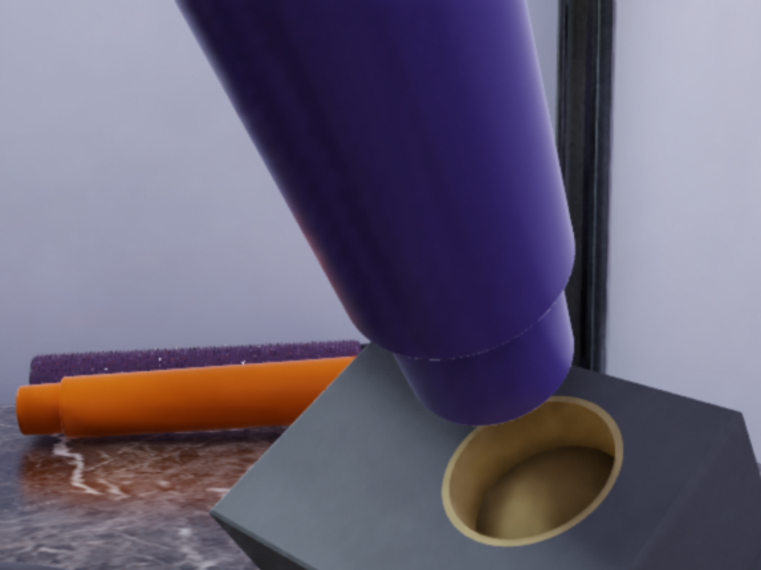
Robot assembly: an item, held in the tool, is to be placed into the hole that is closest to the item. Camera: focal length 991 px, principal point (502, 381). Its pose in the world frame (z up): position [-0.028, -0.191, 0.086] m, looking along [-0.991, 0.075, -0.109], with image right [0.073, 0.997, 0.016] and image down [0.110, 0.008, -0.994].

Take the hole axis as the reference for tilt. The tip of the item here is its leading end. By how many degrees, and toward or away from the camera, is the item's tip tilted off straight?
13 degrees, away from the camera.
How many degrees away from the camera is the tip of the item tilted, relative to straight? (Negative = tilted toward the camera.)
13°
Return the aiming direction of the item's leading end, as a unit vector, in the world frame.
[-0.71, 0.27, -0.65]
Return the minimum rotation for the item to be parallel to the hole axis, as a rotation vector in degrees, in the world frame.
[4, -10, -8]
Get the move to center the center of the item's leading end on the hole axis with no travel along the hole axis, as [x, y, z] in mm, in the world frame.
[6.1, -0.3, -4.5]
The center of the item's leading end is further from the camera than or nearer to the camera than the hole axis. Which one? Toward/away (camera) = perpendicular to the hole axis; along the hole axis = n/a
Further
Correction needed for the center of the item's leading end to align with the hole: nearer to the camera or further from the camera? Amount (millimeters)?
Nearer, 7 mm
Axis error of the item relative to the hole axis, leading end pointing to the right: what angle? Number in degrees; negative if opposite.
-4
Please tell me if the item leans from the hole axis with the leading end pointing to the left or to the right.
Left
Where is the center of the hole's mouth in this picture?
(530, 466)
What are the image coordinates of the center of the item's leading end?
(491, 359)
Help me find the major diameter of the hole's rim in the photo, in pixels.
176 px
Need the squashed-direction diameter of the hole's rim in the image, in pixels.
124 px
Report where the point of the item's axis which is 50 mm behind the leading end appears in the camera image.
(388, 78)
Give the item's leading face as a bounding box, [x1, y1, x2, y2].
[411, 294, 575, 430]
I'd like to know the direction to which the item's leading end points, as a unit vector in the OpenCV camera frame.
[0.21, 0.57, 0.79]
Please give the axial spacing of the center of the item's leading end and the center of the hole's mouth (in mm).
16 mm
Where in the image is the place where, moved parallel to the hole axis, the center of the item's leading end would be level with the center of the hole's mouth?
(528, 430)
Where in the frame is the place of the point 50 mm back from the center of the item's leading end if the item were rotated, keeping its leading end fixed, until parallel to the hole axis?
(333, 50)
